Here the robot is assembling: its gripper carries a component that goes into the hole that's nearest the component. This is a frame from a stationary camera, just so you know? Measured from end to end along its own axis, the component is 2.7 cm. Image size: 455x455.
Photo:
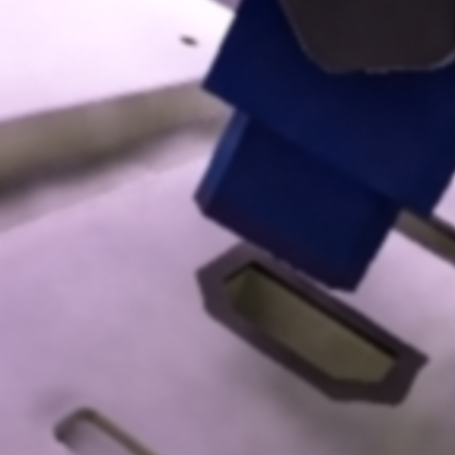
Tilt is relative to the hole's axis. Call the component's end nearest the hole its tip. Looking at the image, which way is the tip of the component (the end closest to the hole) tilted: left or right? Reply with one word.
left
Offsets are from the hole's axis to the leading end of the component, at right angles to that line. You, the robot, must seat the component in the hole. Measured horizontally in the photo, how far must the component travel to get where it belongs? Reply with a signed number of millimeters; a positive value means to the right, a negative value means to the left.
+6 mm
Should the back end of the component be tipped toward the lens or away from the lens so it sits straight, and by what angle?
Toward the lens, 4.4°
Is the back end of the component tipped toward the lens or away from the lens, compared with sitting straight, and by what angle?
Away from the lens, 4.4°
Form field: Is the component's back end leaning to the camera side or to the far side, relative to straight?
The back end leans 4.4° to the far side.
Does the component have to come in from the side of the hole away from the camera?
No
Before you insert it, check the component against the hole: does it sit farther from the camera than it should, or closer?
Closer
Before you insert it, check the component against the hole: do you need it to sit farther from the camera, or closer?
Farther
